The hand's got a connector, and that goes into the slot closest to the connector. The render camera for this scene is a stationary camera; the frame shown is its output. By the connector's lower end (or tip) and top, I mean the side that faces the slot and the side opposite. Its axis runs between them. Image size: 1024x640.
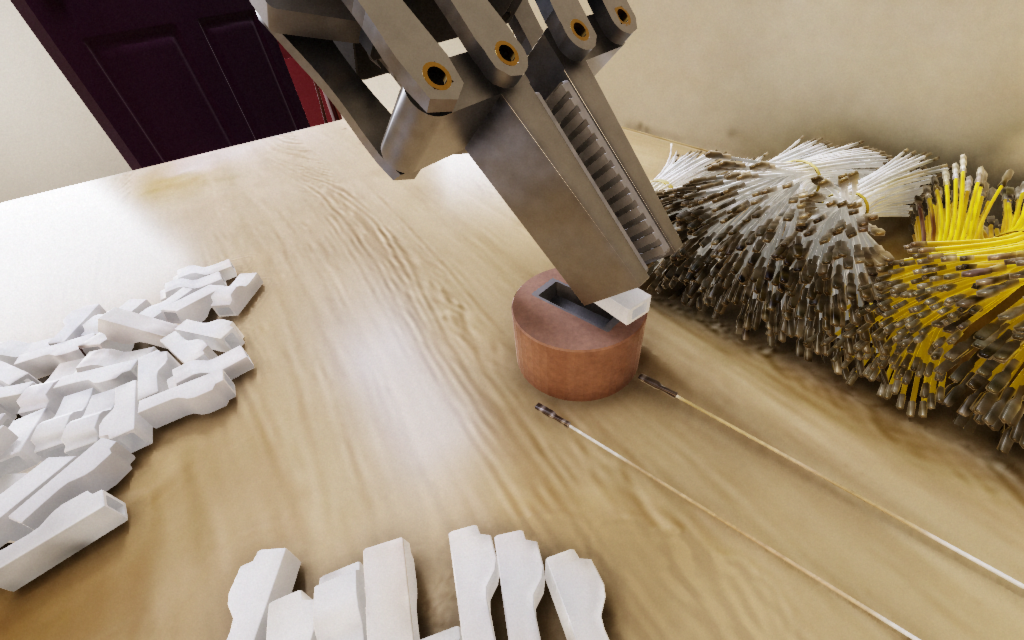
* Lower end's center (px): [606, 298]
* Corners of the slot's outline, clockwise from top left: [537, 295], [556, 281], [620, 310], [603, 327]
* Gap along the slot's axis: 6.6 mm
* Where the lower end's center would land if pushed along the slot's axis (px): [605, 313]
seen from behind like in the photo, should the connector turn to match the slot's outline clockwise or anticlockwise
anticlockwise
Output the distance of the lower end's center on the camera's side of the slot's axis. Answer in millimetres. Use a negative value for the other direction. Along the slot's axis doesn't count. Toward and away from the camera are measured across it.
5.0
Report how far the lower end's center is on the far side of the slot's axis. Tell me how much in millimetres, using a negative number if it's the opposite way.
-5.0
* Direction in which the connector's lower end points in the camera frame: [0.10, 0.73, 0.68]
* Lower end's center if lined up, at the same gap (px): [578, 287]
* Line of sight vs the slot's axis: 51°
